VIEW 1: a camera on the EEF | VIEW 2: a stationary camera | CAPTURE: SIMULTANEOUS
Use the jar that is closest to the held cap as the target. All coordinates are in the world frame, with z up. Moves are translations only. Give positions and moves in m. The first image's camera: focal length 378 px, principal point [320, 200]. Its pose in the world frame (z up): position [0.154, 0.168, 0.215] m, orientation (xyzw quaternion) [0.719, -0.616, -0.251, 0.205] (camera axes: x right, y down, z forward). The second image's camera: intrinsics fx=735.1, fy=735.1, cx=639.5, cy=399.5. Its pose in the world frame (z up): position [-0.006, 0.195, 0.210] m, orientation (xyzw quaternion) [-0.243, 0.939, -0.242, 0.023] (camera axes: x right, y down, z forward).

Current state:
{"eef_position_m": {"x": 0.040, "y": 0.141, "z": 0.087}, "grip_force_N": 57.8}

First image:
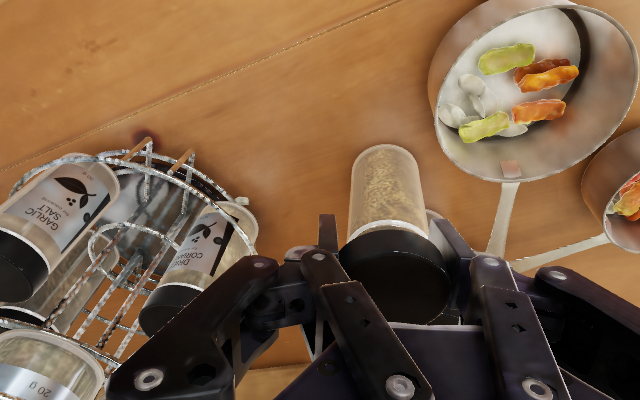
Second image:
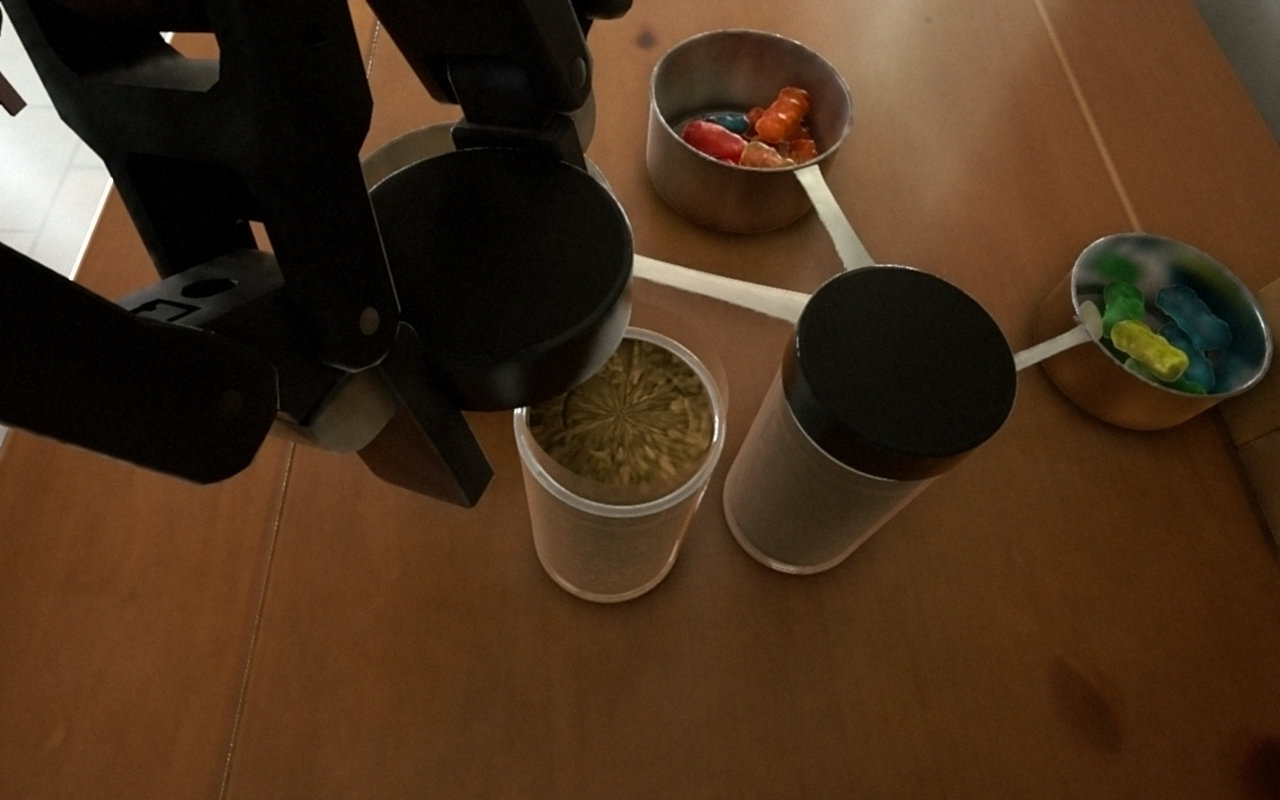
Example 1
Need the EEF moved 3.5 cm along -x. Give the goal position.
{"x": 0.005, "y": 0.141, "z": 0.087}
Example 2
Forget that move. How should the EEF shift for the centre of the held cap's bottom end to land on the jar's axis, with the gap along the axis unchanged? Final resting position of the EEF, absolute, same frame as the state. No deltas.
{"x": 0.018, "y": 0.134, "z": 0.087}
